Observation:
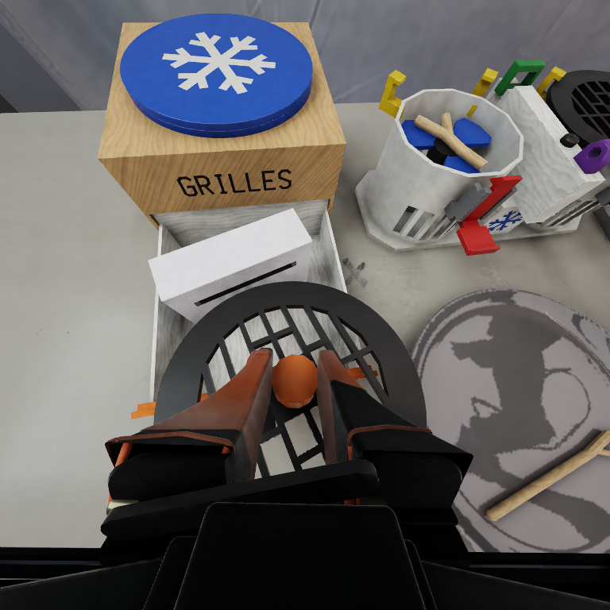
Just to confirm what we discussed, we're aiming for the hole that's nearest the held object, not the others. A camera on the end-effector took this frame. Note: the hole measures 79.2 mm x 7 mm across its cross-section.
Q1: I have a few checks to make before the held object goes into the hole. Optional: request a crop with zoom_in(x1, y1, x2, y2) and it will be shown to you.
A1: zoom_in(70, 190, 400, 520)
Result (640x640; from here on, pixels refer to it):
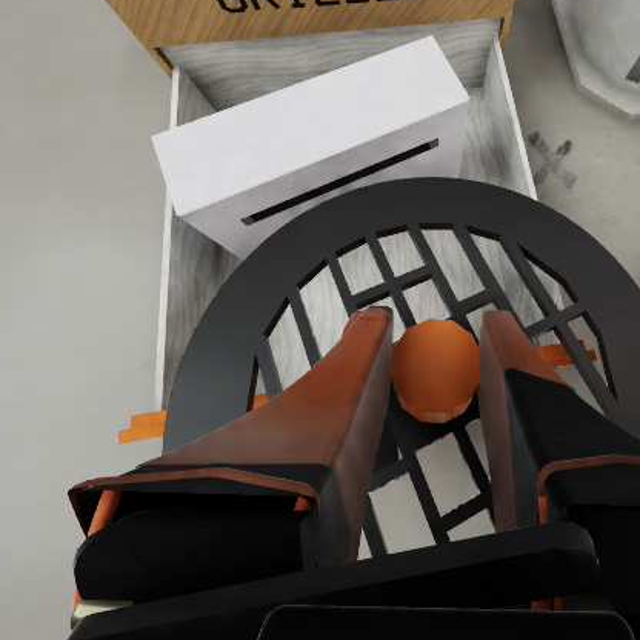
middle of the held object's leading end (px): (351, 194)
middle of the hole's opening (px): (345, 180)
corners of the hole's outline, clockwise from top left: (249, 216), (431, 140), (431, 149), (255, 222)
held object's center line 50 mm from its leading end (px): (403, 309)
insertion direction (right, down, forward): [-0.45, -0.85, 0.28]
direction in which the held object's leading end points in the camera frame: [-0.44, -0.78, 0.45]
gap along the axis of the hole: 14 mm
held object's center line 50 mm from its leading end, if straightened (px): (407, 315)
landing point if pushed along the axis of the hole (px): (336, 162)

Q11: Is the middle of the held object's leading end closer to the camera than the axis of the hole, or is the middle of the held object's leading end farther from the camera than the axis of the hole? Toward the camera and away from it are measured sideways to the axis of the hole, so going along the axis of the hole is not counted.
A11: closer

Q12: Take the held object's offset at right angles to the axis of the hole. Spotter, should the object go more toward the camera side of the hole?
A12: No

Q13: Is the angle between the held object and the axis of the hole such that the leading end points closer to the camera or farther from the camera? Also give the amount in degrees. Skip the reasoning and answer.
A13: farther, 10°

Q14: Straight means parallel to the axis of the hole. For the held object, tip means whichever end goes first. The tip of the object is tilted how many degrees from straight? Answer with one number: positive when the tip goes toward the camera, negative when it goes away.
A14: -10°

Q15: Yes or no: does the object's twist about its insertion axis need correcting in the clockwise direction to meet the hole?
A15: No

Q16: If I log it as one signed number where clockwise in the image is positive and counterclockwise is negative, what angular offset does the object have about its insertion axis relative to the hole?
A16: 5°

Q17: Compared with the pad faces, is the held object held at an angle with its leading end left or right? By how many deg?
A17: left, 28°

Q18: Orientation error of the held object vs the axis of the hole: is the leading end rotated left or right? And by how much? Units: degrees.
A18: right, 1°

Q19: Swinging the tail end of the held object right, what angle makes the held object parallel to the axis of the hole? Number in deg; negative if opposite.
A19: 1
